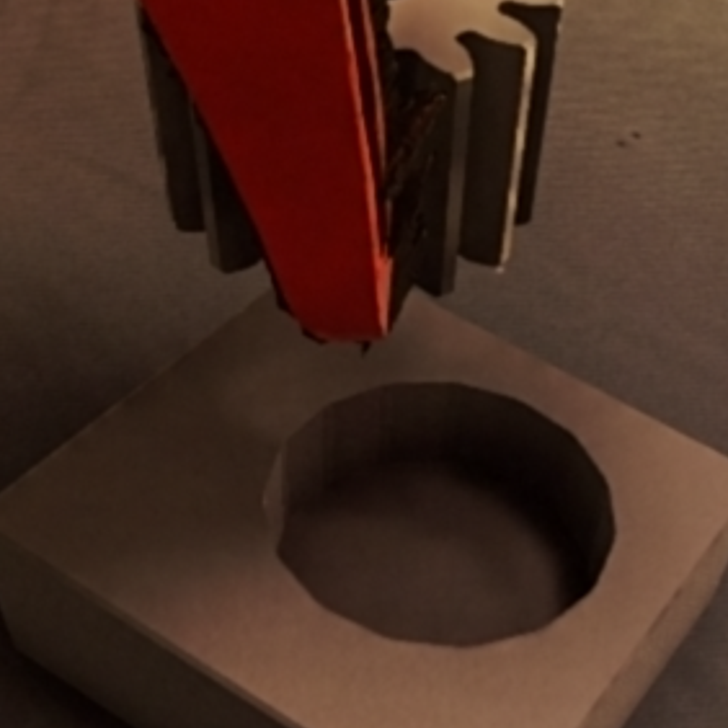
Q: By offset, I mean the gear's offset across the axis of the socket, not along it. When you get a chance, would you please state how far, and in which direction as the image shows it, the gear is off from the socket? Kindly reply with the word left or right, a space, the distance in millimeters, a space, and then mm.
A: left 13.3 mm

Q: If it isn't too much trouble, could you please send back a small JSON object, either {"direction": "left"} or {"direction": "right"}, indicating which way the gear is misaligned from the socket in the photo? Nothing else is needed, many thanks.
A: {"direction": "left"}

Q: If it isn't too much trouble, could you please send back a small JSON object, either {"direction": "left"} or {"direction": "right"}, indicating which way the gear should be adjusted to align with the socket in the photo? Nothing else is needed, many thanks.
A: {"direction": "right"}

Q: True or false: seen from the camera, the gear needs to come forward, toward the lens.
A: True

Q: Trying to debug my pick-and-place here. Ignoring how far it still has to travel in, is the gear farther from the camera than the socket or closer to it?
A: Farther

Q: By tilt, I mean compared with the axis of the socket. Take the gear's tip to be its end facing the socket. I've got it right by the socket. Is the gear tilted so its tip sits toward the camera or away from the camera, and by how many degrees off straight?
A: Tip away from the camera, 2°

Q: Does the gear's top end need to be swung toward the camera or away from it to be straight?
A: The top end needs to be swung away from the camera.

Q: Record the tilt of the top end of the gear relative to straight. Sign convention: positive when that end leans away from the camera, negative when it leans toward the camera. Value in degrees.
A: -2°
